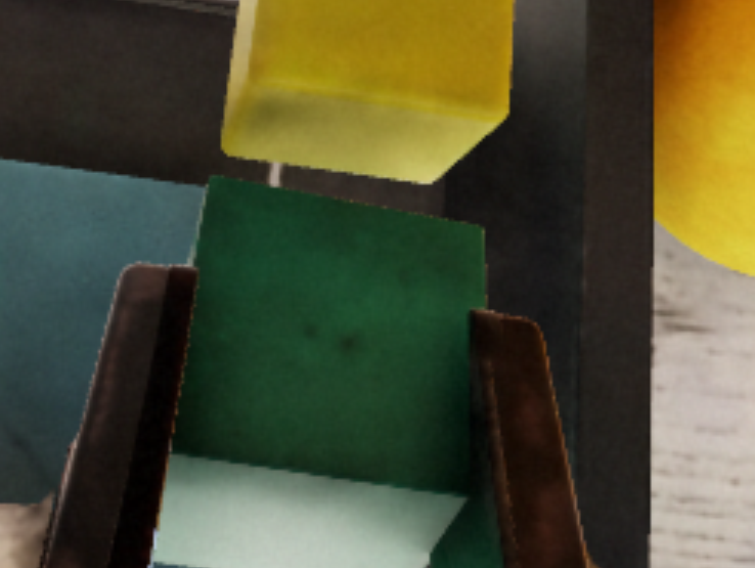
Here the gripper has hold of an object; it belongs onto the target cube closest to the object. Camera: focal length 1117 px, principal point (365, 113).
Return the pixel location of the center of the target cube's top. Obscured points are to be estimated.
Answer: (351, 142)

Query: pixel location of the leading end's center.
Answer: (319, 271)

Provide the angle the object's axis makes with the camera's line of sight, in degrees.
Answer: 58 degrees

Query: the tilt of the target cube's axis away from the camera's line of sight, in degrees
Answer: 73 degrees

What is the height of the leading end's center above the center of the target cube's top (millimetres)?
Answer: 16.1 mm

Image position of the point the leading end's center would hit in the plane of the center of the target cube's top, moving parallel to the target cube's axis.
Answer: (332, 134)

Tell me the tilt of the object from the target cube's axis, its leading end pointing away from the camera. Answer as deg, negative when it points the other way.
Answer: +22

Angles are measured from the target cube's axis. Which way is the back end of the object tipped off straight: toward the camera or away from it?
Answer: The back end is tipped toward the camera.

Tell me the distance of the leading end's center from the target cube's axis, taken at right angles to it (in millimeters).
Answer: 3.3 mm
